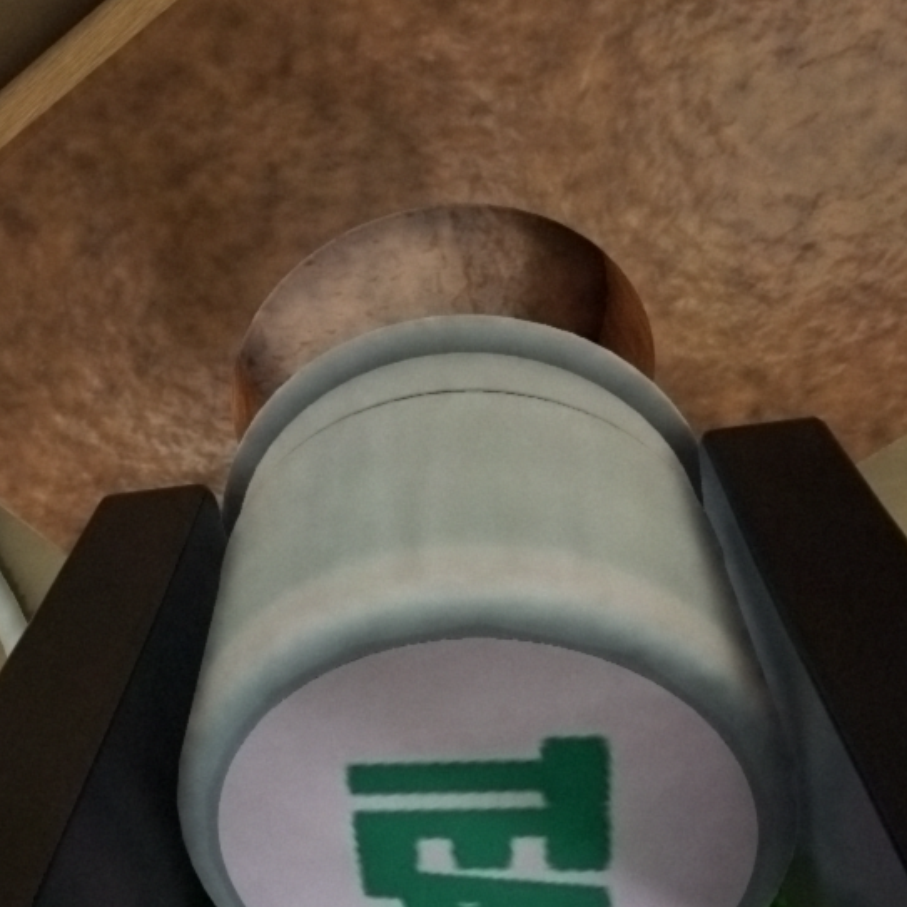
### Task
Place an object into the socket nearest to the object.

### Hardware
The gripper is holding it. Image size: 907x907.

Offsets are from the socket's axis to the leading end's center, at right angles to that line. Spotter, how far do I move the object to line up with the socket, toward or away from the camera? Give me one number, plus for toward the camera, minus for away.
-6.1 mm
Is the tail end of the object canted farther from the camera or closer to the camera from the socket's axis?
closer
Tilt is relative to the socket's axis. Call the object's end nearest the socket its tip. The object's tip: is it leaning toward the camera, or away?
away
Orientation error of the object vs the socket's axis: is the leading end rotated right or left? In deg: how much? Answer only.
right, 7 degrees
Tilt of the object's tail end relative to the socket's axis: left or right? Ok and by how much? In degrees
left, 7 degrees
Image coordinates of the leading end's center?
(465, 531)
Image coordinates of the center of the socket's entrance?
(445, 397)
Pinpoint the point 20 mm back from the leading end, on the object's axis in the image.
(480, 781)
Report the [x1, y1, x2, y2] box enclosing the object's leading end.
[224, 314, 714, 714]
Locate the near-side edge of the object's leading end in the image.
(409, 318)
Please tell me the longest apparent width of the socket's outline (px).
428 px
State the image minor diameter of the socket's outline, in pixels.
347 px
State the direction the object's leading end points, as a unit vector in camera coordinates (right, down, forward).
[0.06, -0.40, 0.92]
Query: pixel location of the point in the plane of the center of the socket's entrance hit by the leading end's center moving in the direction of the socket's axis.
(416, 346)
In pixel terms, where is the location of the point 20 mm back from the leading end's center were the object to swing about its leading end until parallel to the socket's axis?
(537, 804)
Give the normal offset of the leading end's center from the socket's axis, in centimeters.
0.62 cm
